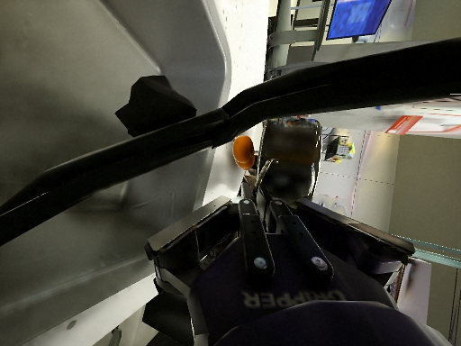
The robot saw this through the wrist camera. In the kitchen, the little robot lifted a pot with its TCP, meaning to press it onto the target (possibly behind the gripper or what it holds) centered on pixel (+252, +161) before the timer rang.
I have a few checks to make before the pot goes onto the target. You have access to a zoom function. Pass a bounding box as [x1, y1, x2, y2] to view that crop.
[210, 70, 370, 230]
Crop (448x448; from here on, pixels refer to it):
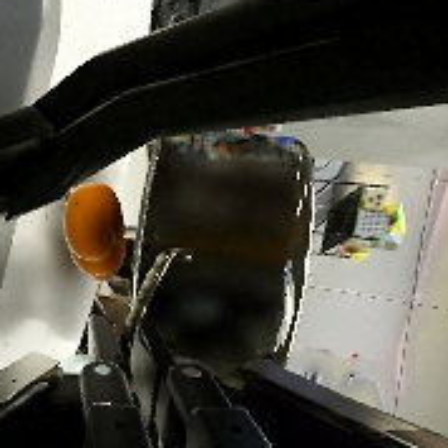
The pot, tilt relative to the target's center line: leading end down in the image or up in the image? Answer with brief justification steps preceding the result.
Leading end at (155, 258)
50 mm back along its center line: (262, 269)
If it were straight, that would be at (261, 275)
The difference has a component of 5.5 px up in the image
At about 2.15 px/mm, that's 5.5 / 2.15 = 2.6 mm
Its back end leans asin(2.6 / 50) = 3° that way, so its leading end points down in the image
Answer: down
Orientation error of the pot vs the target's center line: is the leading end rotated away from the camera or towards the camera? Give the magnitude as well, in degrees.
1 deg away
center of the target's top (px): (119, 257)
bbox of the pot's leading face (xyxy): [126, 119, 175, 388]
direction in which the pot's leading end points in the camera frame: [-0.94, -0.13, 0.32]
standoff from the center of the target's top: 17.4 mm
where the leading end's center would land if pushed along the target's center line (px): (121, 252)
